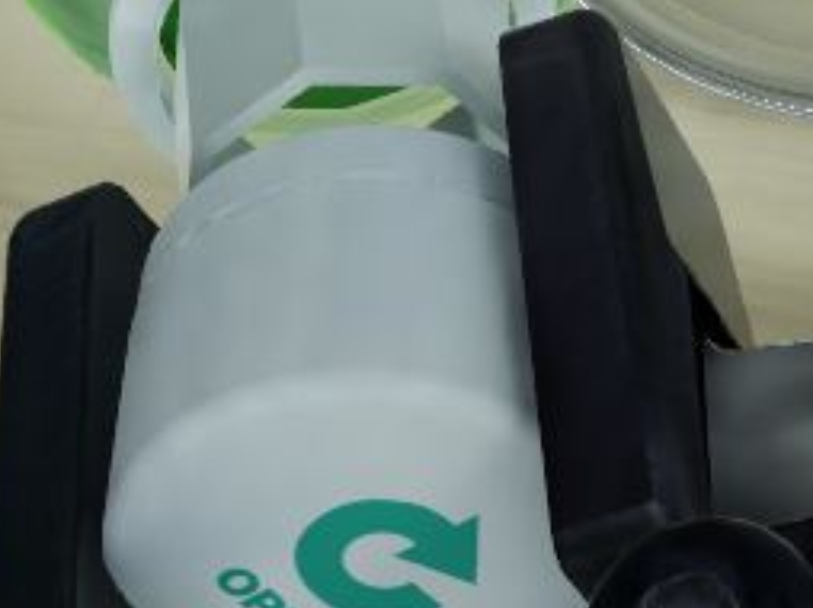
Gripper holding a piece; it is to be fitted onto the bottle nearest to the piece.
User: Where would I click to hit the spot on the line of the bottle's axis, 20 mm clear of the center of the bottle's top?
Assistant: (398, 433)

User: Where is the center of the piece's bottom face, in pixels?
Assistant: (378, 306)

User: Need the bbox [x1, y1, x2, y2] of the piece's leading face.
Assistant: [140, 122, 615, 469]

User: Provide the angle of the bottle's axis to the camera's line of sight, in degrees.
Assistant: 42 deg

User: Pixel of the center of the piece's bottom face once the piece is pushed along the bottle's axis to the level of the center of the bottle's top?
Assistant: (363, 209)

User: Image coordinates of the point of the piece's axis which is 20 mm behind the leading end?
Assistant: (366, 560)

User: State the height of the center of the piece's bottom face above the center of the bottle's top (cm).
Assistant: 0.90 cm

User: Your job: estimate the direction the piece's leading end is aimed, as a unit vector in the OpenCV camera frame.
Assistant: [0.03, -0.55, 0.83]
